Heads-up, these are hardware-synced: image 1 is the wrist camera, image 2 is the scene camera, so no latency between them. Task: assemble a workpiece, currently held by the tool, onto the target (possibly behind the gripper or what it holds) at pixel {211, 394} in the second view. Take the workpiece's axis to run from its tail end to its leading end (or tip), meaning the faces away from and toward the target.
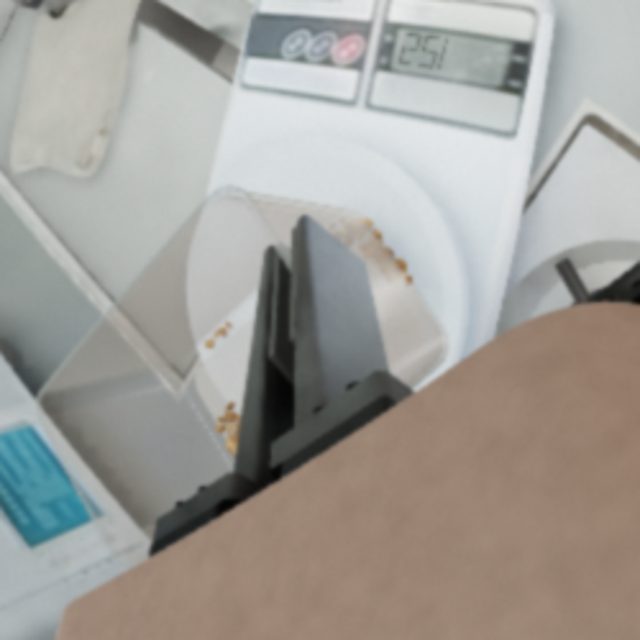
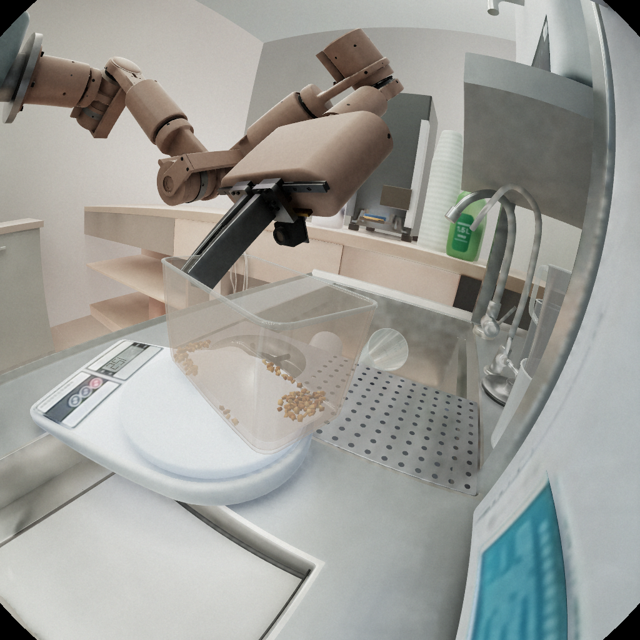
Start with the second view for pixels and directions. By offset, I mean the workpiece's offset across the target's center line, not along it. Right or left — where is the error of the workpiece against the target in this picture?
Right
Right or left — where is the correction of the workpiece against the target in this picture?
Left
